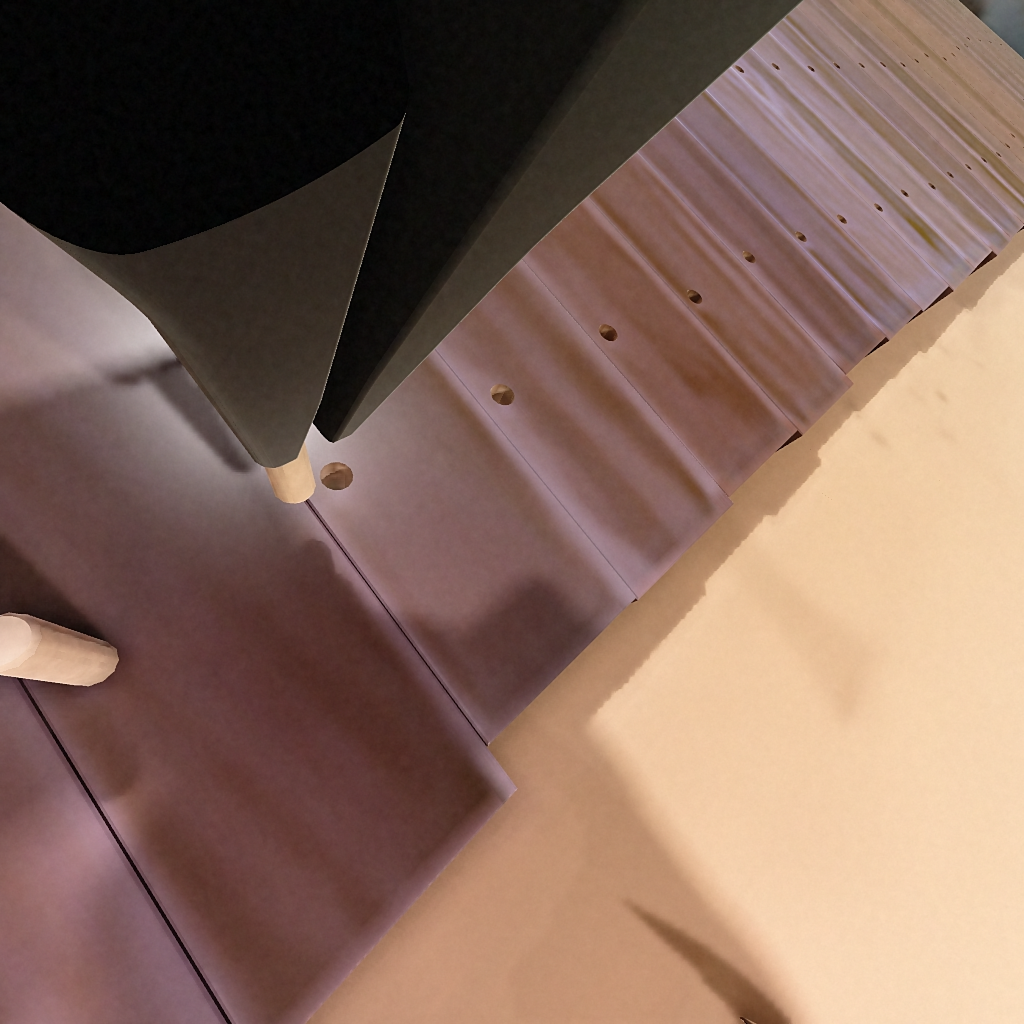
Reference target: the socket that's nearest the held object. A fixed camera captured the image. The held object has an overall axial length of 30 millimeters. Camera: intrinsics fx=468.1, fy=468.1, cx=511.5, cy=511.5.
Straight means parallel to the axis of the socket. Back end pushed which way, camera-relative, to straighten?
Toward the camera.

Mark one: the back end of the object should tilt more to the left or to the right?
right

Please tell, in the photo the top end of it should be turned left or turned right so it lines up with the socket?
right

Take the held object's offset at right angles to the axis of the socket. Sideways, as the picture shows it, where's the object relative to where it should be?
Too far left

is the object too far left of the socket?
yes

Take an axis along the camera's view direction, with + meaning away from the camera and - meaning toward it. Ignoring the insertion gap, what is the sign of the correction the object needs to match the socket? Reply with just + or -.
+

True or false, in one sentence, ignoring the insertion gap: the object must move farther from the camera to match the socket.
True, it must move farther from the camera.

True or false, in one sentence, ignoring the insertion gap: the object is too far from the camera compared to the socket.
False, it is not too far from the camera.
